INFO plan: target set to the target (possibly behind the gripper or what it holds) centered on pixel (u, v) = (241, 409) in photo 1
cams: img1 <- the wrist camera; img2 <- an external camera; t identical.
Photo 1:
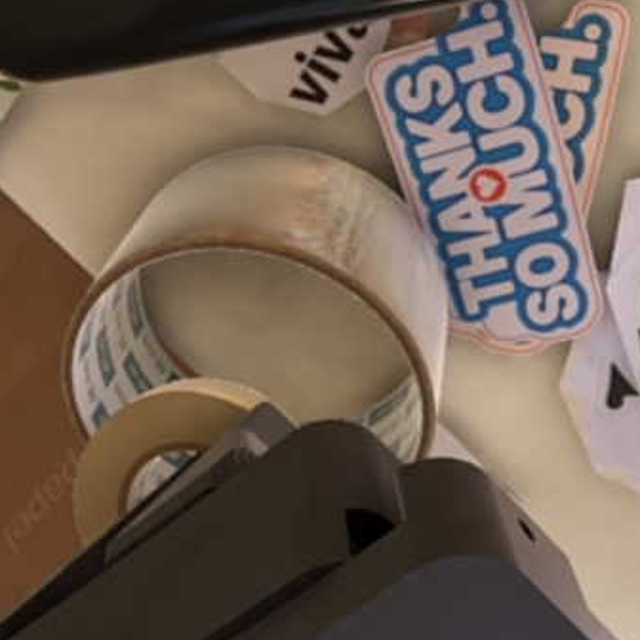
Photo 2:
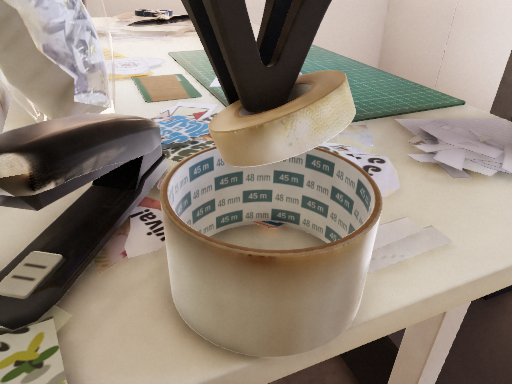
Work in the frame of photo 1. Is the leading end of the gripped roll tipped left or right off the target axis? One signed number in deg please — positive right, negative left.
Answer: 10
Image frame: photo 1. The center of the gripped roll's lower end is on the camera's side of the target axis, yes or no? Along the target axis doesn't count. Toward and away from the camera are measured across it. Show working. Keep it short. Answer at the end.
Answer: Photo 1: leading end at (208, 494), target at (241, 409)
Photo 2: leading end at (286, 132), target at (270, 183)
Let g be the gap along the axis, d the offset away from photo 1's camera, and s the offset to the right in photo 1
s ≈ 0.2 mm
In photo 1 it looks 18.0 mm out along the axis: 0.63 g + 0.77 d = 18.0
In photo 2 it looks 17.5 mm out along the axis: 0.86 g - 0.29 d + 0.41 s = 17.5
Solving: g = 22.1 mm, d = 5.3 mm
Answer: No
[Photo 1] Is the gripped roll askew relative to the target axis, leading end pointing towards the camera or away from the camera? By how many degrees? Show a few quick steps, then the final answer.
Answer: Leading end at (208, 494)
10 mm back along its center line: (192, 511)
If it were straight, that would be at (195, 529)
The difference has a component of 12.9 px towards the camera
At about 3.66 px/mm, that's 12.9 / 3.66 = 3.5 mm
Its back end leans asin(3.5 / 10) = 20° that way, so its leading end points away from the camera
Answer: Away, 20 deg
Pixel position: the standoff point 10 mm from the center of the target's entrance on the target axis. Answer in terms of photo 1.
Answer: (230, 438)
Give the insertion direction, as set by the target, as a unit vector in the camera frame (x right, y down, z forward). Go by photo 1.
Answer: [0.29, -0.46, 0.84]
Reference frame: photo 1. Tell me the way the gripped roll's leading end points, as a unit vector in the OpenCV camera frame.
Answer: [0.34, -0.08, 0.94]
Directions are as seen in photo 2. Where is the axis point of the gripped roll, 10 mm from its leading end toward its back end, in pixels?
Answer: (276, 105)
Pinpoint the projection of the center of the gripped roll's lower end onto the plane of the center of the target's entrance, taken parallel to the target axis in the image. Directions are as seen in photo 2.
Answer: (282, 188)
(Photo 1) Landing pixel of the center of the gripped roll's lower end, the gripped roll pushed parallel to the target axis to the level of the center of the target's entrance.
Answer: (235, 427)
